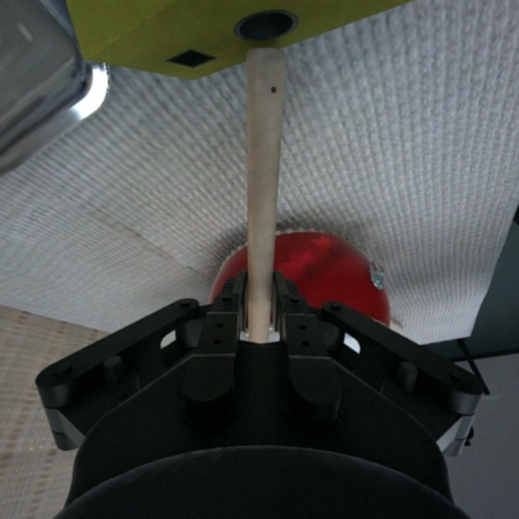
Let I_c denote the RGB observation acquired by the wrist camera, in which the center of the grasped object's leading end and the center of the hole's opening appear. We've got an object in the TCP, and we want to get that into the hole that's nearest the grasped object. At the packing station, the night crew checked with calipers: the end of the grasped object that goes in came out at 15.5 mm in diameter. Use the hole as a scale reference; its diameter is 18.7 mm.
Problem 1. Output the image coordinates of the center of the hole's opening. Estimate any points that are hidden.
(266, 27)
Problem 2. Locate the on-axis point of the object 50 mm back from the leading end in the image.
(263, 180)
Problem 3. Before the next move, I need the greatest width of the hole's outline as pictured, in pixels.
55 px
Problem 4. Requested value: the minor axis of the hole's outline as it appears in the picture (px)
24 px
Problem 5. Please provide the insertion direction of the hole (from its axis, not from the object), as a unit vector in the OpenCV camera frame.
[-0.10, -0.91, -0.40]
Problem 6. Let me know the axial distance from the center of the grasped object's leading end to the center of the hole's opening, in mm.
3.3 mm
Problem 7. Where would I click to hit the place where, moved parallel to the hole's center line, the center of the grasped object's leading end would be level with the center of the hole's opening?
(265, 38)
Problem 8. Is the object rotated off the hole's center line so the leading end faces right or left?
Right
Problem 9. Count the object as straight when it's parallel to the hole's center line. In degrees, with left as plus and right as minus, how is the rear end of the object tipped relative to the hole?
+7°
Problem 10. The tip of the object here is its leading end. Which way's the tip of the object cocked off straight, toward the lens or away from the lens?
Toward
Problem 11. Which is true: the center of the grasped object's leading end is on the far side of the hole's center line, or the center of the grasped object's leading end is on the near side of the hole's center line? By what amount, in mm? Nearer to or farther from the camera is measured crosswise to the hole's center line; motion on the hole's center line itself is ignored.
Far side, 9.1 mm
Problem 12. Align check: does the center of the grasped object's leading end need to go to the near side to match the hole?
Yes
